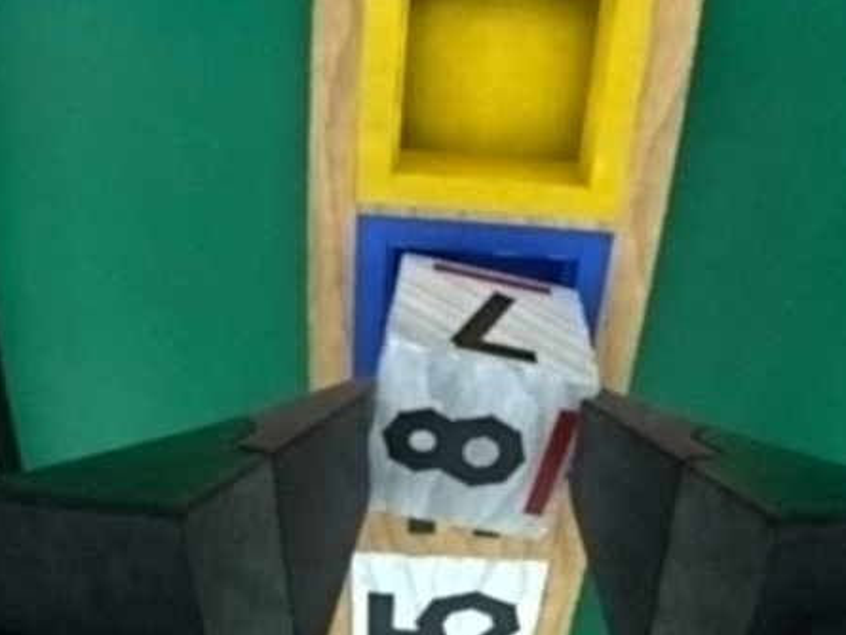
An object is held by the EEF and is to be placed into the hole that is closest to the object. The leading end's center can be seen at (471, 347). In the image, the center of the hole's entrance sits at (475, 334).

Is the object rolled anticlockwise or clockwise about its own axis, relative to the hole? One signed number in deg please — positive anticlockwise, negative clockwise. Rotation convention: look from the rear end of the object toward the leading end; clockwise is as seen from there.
-9

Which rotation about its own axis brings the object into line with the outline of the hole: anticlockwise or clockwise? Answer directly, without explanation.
anticlockwise

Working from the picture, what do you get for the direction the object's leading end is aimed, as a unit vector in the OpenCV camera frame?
[-0.01, -0.45, 0.89]

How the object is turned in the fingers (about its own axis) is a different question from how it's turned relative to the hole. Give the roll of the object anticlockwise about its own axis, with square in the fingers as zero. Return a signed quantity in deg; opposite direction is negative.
-12

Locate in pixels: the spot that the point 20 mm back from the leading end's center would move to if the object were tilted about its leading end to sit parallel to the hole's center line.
(473, 416)

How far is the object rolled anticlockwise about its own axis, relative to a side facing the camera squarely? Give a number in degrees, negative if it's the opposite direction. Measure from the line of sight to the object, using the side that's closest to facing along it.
-14

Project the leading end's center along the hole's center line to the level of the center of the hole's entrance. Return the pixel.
(470, 333)

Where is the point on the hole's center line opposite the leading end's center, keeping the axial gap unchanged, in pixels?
(475, 348)

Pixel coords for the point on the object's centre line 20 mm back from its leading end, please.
(471, 411)

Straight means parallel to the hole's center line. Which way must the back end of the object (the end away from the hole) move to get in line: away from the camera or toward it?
Away from the camera

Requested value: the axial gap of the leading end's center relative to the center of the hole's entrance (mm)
4.8
